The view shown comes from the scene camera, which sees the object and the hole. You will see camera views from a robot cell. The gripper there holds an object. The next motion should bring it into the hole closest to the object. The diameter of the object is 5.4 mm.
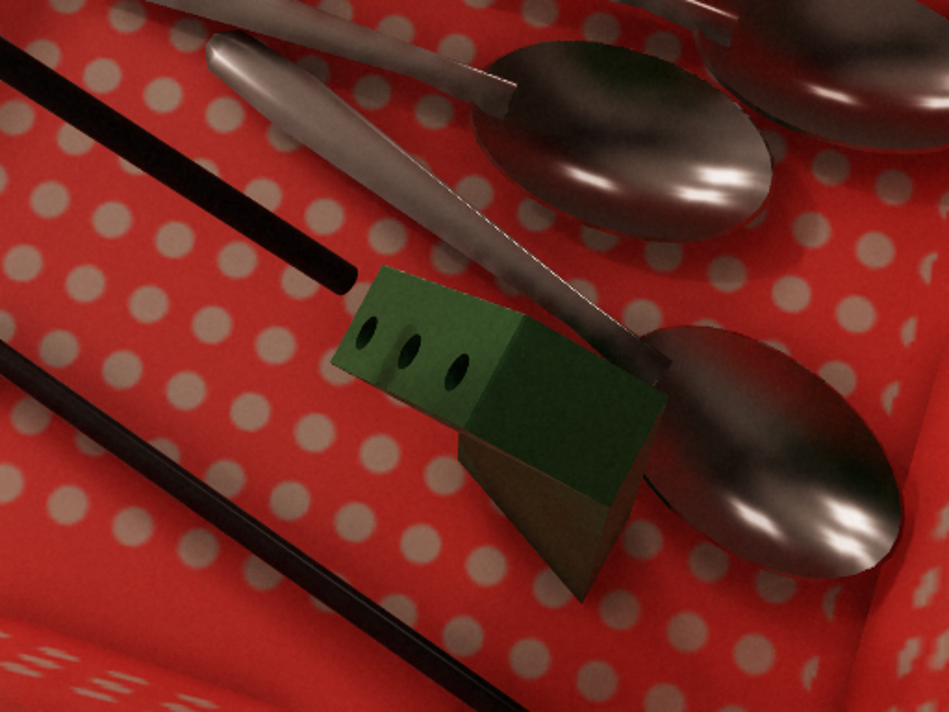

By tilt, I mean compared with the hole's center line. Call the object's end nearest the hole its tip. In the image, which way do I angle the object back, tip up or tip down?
Tip up
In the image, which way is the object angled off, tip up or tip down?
Tip down
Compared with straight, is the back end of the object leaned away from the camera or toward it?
Toward the camera
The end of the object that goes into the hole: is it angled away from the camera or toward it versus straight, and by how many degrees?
Away from the camera, 7.7°
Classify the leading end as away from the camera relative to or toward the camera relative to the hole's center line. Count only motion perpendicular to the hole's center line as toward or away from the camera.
Away
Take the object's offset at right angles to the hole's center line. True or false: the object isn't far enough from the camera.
False
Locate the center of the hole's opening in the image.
(409, 351)
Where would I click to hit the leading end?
(347, 281)
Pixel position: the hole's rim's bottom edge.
(399, 369)
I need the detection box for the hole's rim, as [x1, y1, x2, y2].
[397, 334, 421, 369]
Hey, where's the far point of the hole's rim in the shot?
(402, 348)
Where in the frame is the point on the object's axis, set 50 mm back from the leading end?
(93, 118)
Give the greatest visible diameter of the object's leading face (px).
34 px
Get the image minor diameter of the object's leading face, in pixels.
16 px
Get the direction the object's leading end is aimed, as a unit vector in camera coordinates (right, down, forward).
[0.72, 0.46, 0.52]
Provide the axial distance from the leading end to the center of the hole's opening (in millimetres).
13.7 mm
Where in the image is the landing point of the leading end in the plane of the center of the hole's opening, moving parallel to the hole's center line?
(417, 320)
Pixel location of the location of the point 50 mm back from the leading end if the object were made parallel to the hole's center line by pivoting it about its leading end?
(72, 127)
